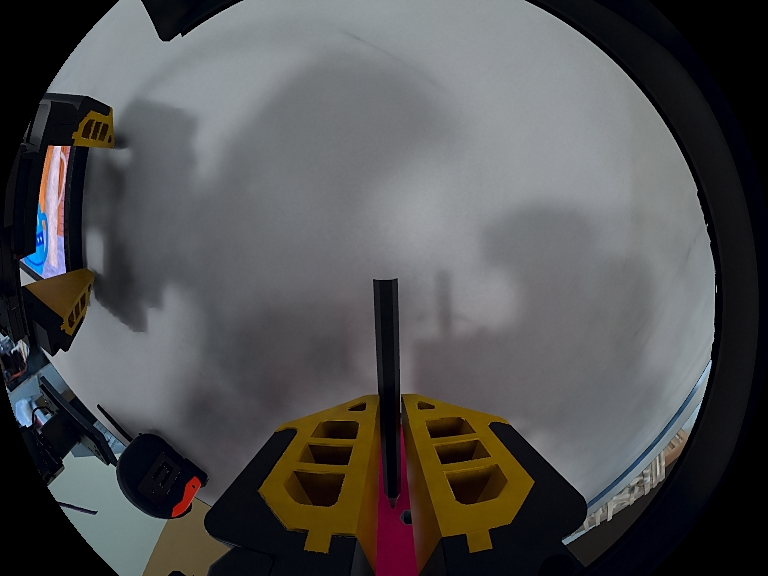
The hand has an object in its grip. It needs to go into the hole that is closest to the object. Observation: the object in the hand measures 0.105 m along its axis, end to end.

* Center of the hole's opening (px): (409, 517)
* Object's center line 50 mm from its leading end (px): (390, 430)
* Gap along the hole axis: 5 mm
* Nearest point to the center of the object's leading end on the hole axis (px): (410, 513)
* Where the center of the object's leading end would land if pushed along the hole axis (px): (392, 512)

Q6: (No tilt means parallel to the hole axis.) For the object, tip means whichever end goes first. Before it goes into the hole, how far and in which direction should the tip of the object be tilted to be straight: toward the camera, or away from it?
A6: 9° away from the camera

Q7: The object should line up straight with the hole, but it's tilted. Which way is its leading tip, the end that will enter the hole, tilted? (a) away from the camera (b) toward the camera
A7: b

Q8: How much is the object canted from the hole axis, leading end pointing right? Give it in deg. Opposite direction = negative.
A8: 1

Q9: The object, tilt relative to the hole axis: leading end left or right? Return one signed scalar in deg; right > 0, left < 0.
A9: 1

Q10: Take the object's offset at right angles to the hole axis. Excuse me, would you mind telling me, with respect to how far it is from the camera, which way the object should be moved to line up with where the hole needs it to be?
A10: Nearer the camera

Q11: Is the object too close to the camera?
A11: No.
